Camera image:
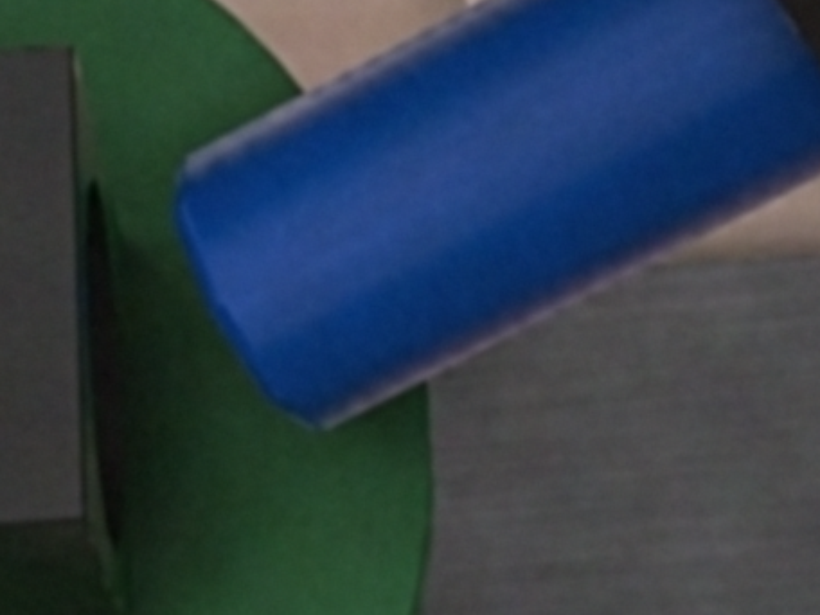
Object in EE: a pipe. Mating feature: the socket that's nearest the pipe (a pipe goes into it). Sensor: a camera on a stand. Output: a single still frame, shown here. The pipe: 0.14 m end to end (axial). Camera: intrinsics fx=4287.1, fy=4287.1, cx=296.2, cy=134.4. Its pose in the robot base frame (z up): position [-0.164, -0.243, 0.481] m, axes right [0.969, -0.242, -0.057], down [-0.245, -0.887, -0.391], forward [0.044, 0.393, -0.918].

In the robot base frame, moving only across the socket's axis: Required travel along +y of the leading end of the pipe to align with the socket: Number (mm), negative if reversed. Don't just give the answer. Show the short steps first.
Move down in the image ≈ 4.3 mm, along [-0.18, -0.92, -0.35]
Move farther from the camera ≈ 1.3 mm, along [0.08, 0.34, -0.94]
y: 4.3 × -0.92 + 1.3 × 0.34 = -3.5 mm
Final answer: -3.5

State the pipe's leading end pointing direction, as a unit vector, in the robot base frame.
[-0.95, -0.12, -0.30]

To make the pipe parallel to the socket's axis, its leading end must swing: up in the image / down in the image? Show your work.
Leading end at [239, 301]
30 mm back along its center line: [579, 124]
If it were straight, that would be at [625, 276]
The difference has a component of 153.1 px up in the image
At about 13.0 px/mm, that's 153.1 / 13.0 = 11.8 mm
Its back end leans asin(11.8 / 30) = 23° that way, so its leading end points down in the image
Final answer: up

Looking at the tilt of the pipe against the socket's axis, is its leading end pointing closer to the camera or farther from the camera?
farther

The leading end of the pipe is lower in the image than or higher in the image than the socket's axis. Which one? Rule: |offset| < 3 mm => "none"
higher

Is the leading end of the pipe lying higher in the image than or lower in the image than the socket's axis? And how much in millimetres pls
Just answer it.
4.3 mm higher

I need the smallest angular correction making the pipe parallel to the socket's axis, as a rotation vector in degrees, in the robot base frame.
[4, 17, -18]

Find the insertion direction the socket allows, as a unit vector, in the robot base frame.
[-0.98, 0.20, -0.01]
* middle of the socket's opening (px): [103, 365]
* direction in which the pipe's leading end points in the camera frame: [-0.87, 0.46, 0.19]
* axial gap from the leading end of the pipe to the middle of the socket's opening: 11.0 mm
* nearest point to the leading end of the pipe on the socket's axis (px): [244, 356]
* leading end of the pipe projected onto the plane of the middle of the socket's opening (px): [98, 310]
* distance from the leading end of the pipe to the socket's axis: 4.5 mm
